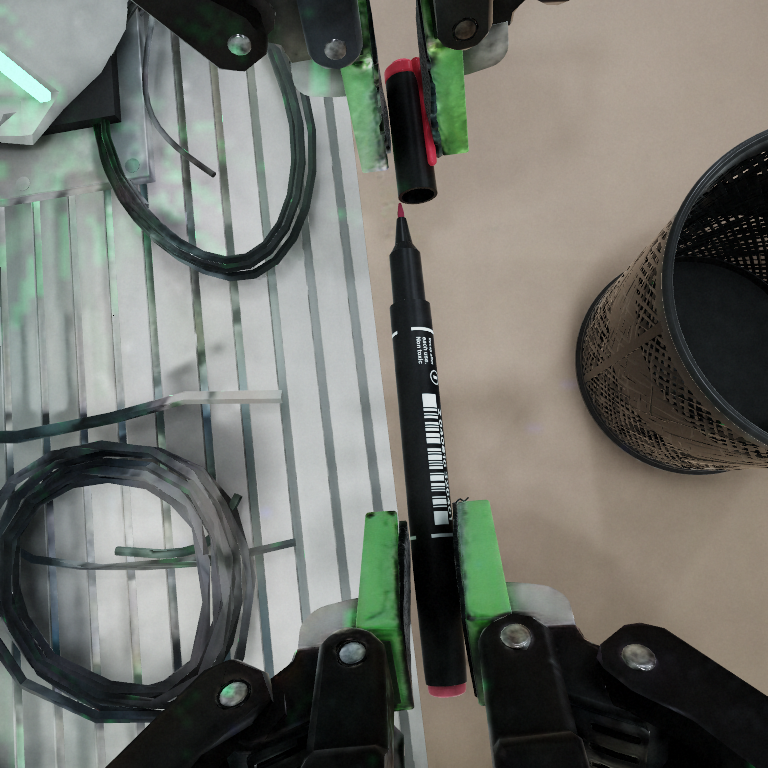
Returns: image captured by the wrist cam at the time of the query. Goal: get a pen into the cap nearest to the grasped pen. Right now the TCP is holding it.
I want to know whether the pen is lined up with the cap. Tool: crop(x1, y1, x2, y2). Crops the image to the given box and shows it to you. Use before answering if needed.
crop(340, 160, 490, 310)
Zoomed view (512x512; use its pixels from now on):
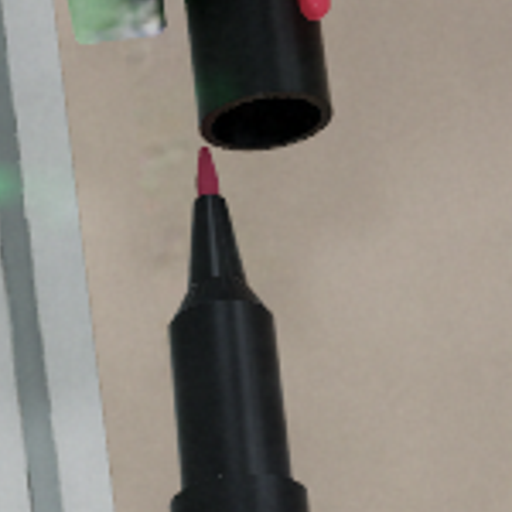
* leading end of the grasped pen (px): [204, 147]
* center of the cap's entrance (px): [265, 122]
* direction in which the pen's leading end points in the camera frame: [-0.08, -0.96, 0.27]
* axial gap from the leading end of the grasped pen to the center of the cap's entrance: 0.0003 m
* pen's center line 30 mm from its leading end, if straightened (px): [247, 504]
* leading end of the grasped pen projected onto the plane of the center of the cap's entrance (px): [203, 143]
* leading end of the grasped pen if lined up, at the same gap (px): [266, 126]

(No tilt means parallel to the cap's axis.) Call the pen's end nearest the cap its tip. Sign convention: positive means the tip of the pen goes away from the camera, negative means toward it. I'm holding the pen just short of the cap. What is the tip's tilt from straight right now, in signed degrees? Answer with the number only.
8

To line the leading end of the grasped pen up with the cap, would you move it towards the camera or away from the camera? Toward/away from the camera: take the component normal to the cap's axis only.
towards

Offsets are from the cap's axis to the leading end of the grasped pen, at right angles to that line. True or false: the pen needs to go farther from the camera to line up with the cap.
False
